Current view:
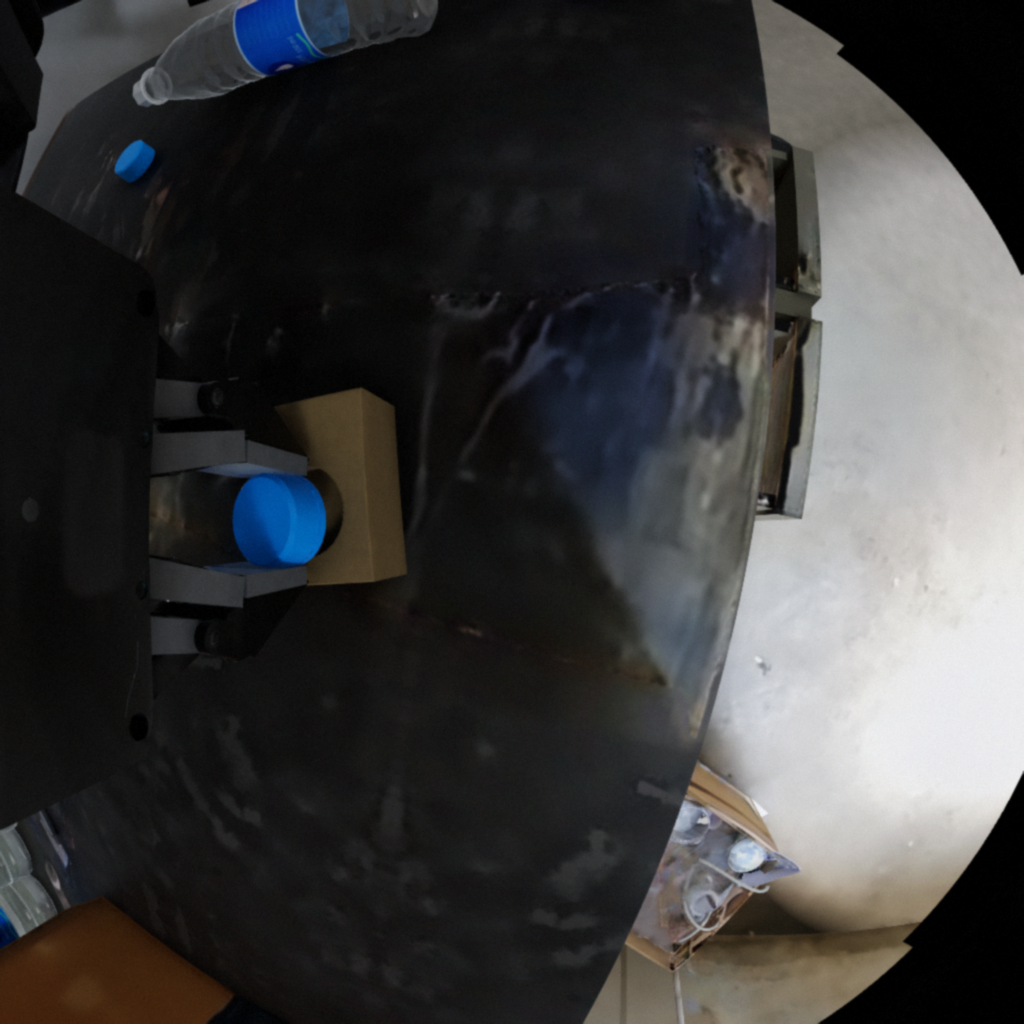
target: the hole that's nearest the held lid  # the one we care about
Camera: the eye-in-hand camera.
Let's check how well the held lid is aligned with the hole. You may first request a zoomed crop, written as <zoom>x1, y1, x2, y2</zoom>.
<zoom>240, 420, 410, 590</zoom>
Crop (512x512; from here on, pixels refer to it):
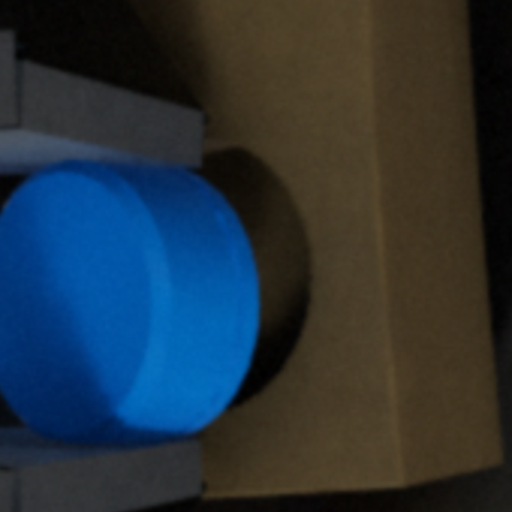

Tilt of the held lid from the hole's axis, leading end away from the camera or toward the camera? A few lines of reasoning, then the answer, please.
If it were straight, the held lid would be seen about 34° from end-on
It's seen about 43° from end-on
Its tail end leans 43 - 34 = 9° away from the camera, so its leading end points toward the camera
Answer: toward

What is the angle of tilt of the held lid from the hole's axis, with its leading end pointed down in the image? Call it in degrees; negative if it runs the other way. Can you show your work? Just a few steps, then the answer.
Leading end at (159, 302)
10 mm back along its center line: (96, 303)
If it were straight, that would be at (106, 301)
The difference has a component of 2.6 px down in the image
At about 9.61 px/mm, that's 2.6 / 9.61 = 0.3 mm
Its tail end leans asin(0.3 / 10) = 2° that way, so its leading end points up in the image
Answer: -2

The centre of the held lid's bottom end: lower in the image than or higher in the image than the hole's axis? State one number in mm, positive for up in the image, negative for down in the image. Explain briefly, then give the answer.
Leading end at (159, 302), hole at (193, 276)
Gap along the axis ≈ 6.9 mm
Pushed straight in, it lands at (192, 303)
Its miss has a component of 26.6 px down in the image
Scale that way ≈ 8.81 px/mm
Offset = 26.6 / 8.81 = 3.0 mm
Answer: -3.0

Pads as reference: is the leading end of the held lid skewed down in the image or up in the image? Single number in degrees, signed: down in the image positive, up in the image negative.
-1

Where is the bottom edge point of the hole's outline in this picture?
(189, 415)

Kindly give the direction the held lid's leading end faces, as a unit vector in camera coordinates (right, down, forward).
[0.31, 0.01, 0.95]

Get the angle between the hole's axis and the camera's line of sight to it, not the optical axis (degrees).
33 degrees
